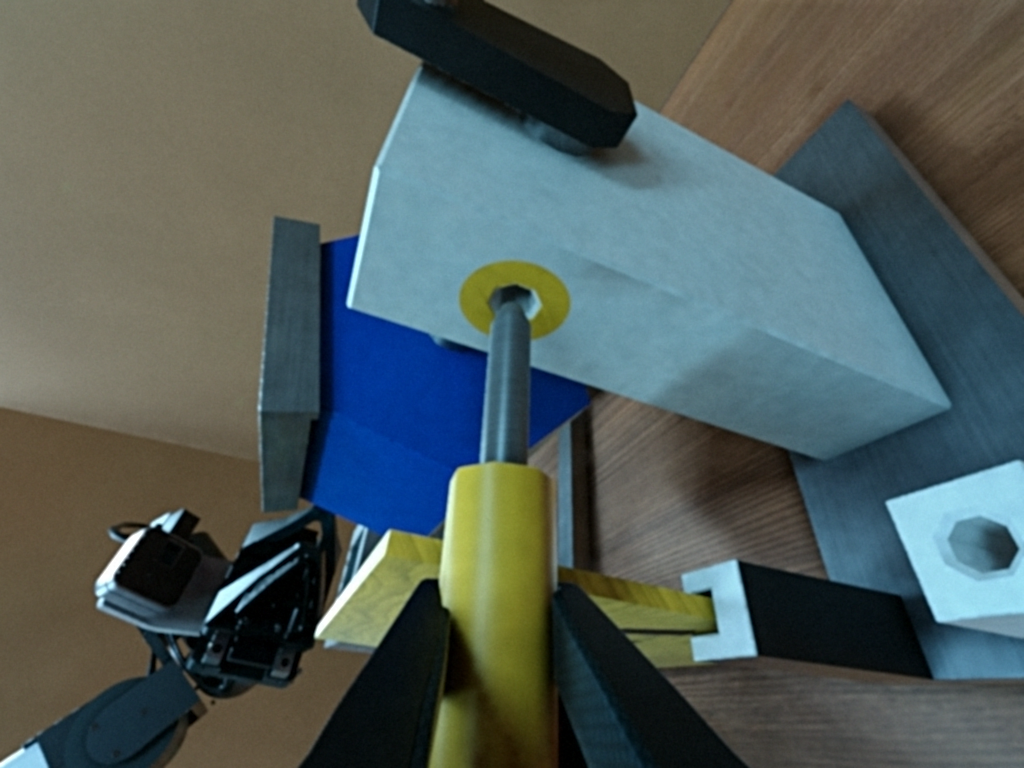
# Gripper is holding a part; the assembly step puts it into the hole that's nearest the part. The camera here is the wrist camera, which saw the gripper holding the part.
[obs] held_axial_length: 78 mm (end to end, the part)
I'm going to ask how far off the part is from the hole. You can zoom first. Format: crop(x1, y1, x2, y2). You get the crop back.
crop(290, 180, 630, 520)
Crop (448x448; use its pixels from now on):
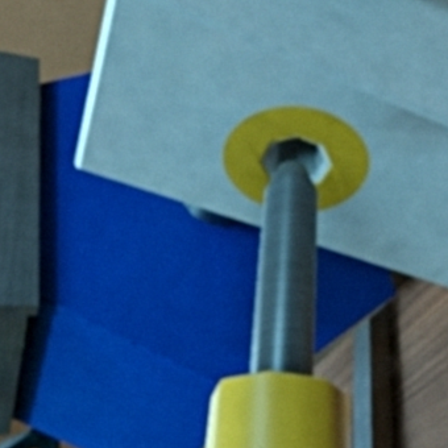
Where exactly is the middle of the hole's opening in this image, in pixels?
(295, 164)
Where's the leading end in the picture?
(292, 168)
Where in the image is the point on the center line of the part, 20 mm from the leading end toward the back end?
(286, 281)
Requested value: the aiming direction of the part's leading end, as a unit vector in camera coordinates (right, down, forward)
[0.04, -0.86, 0.51]
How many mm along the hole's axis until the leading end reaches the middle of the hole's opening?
10 mm
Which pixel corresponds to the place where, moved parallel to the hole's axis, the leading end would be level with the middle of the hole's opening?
(296, 123)
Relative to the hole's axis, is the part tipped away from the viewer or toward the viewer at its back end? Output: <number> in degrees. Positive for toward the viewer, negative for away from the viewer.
-5
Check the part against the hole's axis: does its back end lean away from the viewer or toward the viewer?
away
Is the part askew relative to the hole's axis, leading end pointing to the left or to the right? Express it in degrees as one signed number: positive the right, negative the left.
-1
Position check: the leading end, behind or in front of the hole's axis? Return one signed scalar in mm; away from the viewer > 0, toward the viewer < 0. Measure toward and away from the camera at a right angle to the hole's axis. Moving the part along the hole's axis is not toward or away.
-9
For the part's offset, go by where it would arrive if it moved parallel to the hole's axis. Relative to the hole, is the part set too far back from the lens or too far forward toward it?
Too far forward toward the lens, 9 mm.
